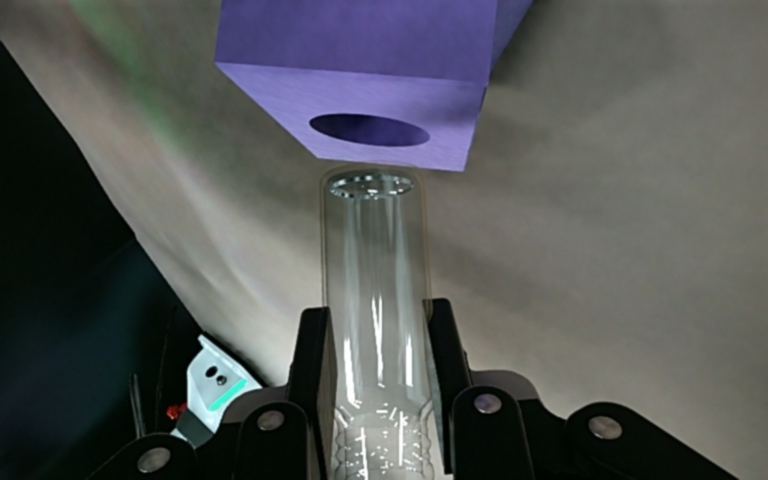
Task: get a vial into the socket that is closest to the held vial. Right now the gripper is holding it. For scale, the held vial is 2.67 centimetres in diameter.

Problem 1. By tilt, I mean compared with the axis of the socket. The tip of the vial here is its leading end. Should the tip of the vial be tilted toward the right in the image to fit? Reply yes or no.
yes
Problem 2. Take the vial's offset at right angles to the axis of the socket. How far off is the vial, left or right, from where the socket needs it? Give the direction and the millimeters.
1.7 mm right
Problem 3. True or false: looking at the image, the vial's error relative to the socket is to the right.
True
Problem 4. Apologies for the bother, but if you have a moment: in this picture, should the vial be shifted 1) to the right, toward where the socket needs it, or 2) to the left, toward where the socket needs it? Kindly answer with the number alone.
2
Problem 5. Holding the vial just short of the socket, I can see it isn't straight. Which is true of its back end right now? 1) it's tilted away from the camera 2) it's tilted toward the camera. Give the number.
2
